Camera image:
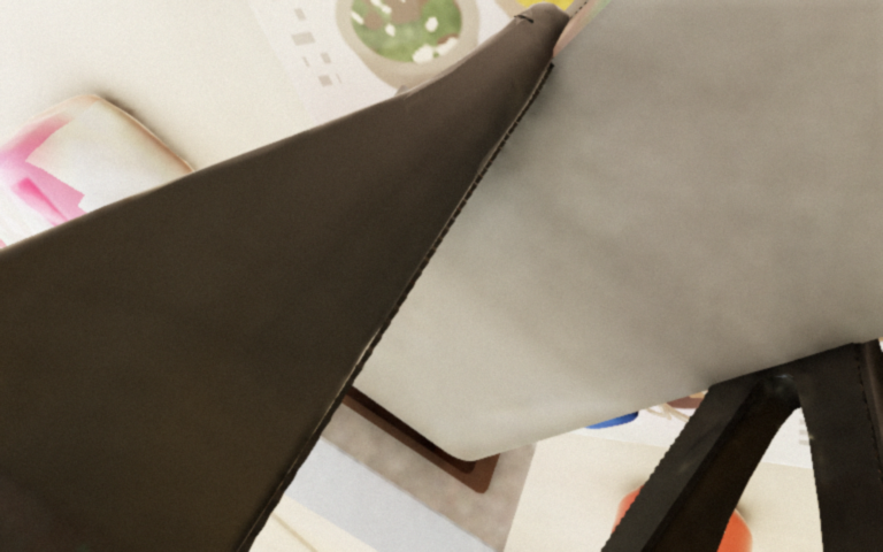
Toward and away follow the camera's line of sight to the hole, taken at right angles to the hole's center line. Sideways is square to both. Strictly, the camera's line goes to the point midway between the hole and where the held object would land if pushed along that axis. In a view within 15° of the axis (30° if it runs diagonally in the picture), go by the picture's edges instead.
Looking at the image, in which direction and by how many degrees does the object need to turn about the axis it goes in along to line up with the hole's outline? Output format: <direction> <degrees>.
counterclockwise 2.2
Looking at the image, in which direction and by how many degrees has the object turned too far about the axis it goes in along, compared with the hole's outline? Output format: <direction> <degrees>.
clockwise 2.2
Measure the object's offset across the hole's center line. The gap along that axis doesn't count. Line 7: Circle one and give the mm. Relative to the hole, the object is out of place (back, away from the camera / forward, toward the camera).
Forward, toward the camera, 2.3 mm
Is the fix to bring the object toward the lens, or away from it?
Away from the lens, 2.3 mm.
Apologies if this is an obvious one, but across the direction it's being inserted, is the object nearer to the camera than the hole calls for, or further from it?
nearer
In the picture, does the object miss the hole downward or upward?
It misses upward in the picture.
